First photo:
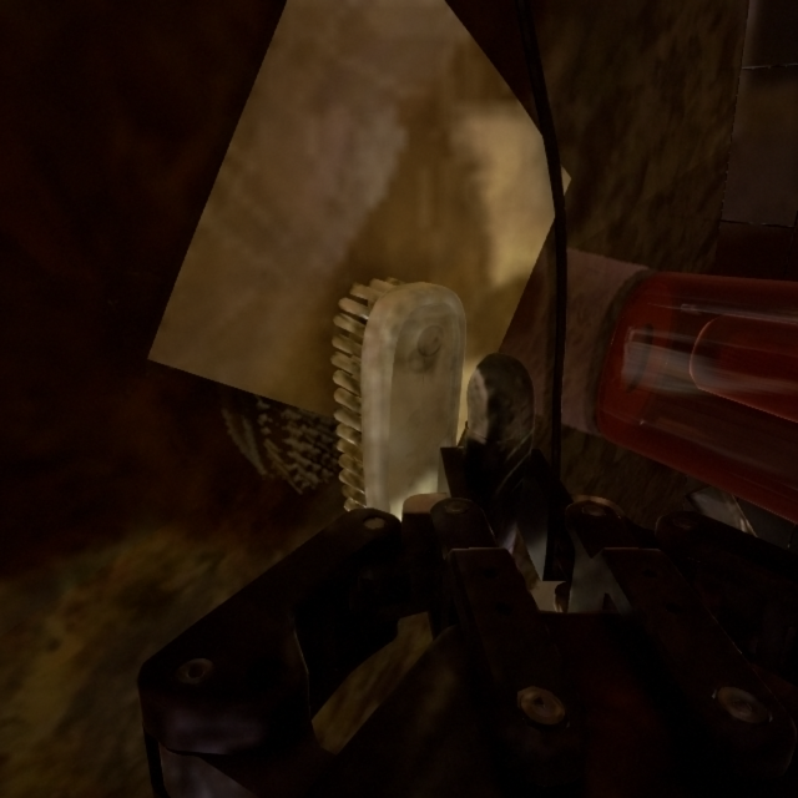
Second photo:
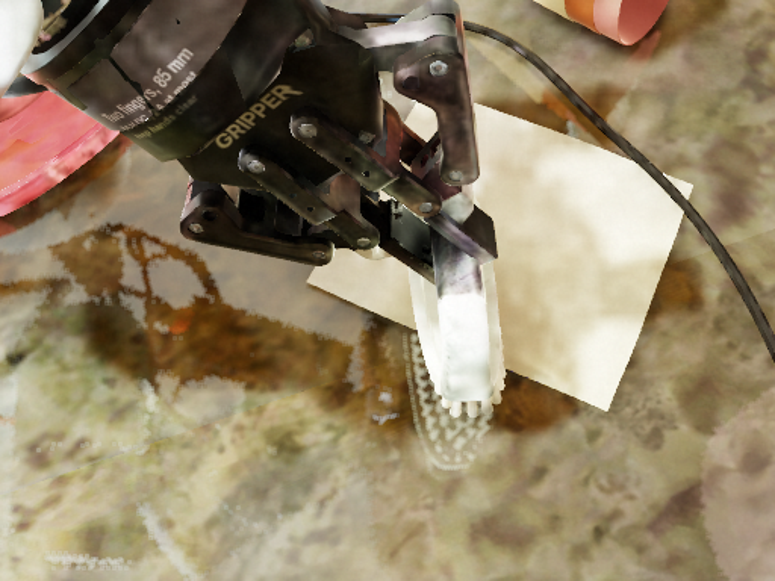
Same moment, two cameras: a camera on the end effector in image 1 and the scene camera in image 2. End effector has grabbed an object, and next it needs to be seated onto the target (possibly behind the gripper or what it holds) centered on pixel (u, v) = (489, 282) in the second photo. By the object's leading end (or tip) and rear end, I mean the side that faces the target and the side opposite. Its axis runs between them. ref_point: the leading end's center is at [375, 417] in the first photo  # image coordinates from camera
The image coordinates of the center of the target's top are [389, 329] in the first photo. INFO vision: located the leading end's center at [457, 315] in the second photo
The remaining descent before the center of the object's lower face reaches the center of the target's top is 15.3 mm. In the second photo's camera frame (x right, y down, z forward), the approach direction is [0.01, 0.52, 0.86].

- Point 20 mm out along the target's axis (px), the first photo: [425, 341]
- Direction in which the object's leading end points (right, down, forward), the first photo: [-0.65, -0.31, 0.69]
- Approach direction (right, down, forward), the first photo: [-0.67, -0.31, 0.67]
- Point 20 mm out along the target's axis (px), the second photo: [493, 259]
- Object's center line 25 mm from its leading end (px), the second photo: [459, 287]
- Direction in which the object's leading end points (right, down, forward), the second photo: [0.03, 0.53, 0.85]
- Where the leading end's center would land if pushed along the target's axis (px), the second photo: [455, 331]
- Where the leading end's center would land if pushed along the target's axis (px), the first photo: [349, 404]
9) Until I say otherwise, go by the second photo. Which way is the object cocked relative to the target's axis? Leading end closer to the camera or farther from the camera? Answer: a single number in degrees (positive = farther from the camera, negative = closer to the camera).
0
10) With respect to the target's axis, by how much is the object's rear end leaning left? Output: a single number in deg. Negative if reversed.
1
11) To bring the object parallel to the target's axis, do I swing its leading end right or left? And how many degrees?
1 degree left
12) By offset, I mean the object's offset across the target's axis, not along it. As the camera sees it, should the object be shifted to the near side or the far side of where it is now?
the far side
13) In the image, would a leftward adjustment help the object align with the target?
No
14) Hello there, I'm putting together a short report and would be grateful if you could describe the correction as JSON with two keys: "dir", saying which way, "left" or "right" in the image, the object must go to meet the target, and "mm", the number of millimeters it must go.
{"dir": "right", "mm": 12.6}
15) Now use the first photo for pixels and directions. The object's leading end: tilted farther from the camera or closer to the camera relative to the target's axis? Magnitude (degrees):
2 degrees farther
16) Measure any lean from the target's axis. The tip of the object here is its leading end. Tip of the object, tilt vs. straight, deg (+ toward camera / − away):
-2°
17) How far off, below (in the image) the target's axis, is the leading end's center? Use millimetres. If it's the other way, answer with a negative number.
32.8
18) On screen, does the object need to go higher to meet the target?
Yes
